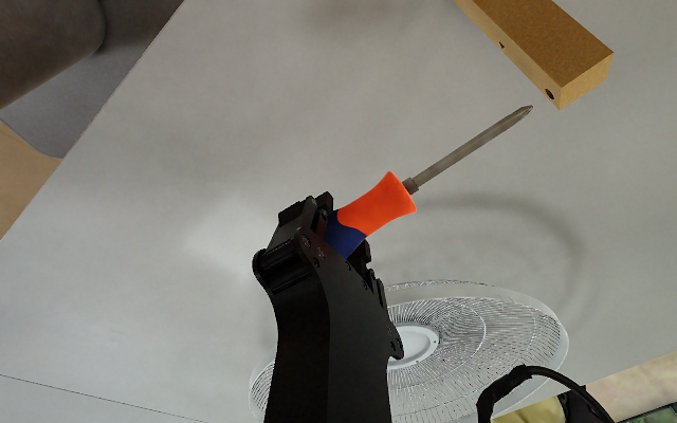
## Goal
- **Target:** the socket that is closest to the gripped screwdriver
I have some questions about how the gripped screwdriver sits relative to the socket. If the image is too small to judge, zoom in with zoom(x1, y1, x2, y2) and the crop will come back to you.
zoom(450, 60, 560, 170)
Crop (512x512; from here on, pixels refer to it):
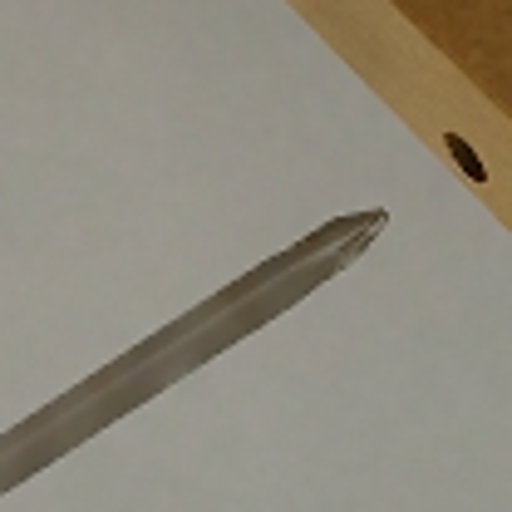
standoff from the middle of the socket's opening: 10.0 mm
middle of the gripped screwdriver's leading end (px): [384, 213]
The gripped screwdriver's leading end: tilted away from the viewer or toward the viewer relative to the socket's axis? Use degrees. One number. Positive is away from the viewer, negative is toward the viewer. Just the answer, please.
9
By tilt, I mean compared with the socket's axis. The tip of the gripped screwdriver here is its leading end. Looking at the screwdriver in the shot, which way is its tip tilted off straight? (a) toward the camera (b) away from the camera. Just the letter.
b
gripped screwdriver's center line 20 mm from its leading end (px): [231, 314]
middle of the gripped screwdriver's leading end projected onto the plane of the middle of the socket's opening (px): [467, 157]
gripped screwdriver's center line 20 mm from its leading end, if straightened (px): [228, 320]
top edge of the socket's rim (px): [446, 131]
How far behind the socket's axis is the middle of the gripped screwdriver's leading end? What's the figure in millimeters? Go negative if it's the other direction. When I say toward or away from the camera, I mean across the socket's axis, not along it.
-0.6
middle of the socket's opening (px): [465, 157]
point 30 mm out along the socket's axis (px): [227, 319]
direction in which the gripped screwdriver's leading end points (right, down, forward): [0.81, -0.55, -0.19]
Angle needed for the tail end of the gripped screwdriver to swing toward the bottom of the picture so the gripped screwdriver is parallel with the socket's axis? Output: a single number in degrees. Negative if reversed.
1
